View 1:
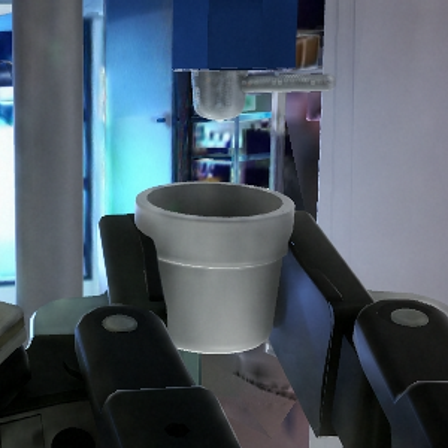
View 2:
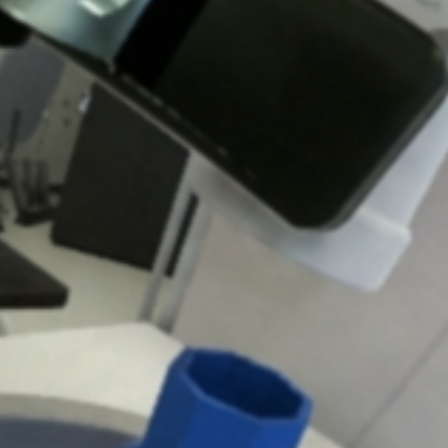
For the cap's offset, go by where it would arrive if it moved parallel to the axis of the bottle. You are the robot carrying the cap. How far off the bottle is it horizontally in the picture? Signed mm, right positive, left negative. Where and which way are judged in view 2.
-2.3 mm
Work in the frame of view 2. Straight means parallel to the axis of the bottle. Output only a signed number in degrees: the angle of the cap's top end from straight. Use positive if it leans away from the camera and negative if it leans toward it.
-3
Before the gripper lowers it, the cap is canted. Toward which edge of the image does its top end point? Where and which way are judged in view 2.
Right
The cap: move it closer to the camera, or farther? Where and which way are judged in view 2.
Farther
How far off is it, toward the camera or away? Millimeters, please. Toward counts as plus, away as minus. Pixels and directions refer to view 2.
+2.4 mm
